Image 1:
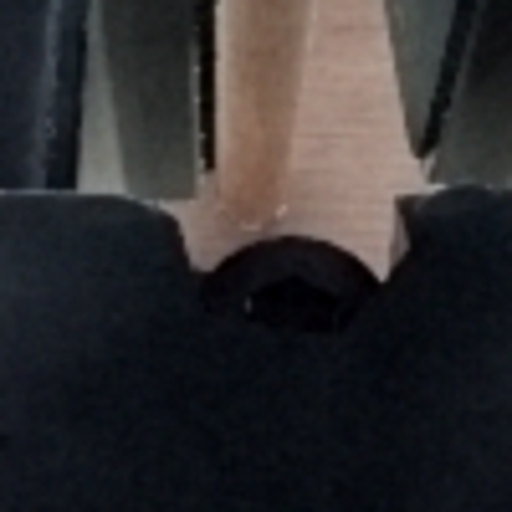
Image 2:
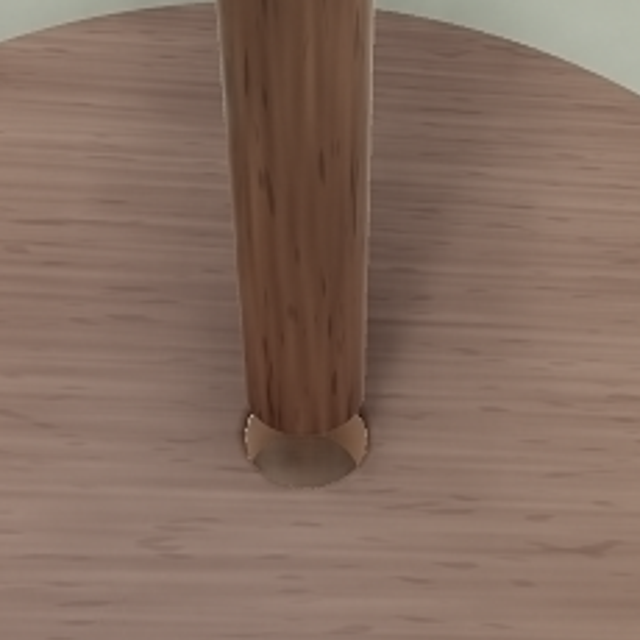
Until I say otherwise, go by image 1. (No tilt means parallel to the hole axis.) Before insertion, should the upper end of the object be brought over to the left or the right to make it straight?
left

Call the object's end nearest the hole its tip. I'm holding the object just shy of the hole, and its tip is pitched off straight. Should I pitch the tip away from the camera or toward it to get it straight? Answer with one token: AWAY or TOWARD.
TOWARD

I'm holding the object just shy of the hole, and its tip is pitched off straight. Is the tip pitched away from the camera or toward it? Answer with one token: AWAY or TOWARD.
AWAY

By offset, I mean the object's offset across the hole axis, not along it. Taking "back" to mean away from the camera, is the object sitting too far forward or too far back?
too far forward
